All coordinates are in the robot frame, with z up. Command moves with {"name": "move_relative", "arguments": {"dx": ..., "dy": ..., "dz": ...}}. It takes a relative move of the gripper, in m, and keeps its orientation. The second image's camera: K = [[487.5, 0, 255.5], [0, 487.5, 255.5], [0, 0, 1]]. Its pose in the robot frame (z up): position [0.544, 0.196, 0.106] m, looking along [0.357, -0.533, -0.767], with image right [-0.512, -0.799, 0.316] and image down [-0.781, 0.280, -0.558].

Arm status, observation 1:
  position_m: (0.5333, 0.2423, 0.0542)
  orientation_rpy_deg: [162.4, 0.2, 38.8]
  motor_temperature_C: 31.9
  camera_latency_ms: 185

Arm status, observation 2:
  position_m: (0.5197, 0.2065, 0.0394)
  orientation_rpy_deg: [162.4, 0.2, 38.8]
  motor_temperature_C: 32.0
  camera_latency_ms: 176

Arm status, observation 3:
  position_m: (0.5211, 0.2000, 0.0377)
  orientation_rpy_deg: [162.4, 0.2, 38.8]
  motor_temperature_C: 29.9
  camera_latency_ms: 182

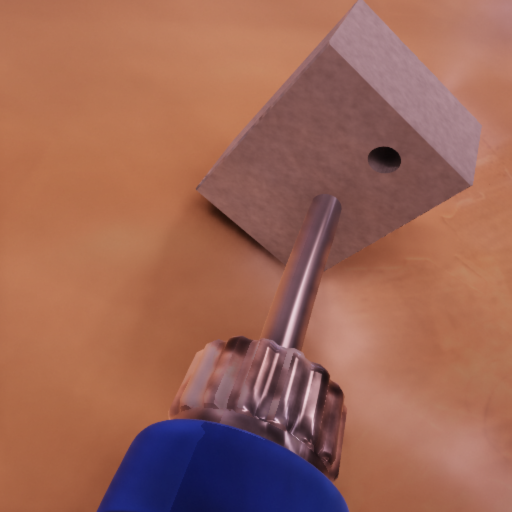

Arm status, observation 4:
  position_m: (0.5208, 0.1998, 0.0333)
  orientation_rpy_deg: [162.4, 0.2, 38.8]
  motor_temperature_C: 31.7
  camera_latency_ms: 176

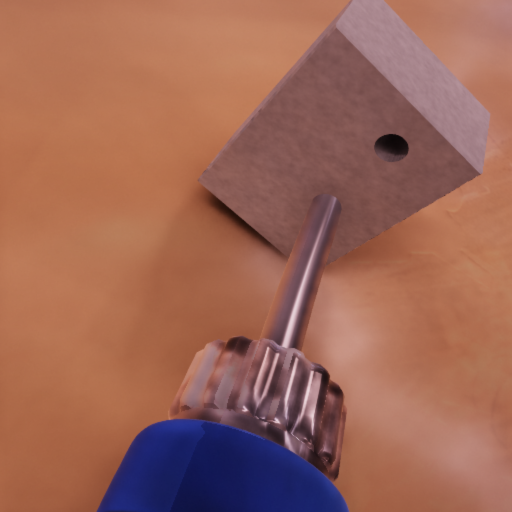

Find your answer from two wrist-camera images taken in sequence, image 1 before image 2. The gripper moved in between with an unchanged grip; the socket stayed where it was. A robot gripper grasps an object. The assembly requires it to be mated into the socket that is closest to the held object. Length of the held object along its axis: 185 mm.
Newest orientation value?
[162.4, 0.2, 38.8]
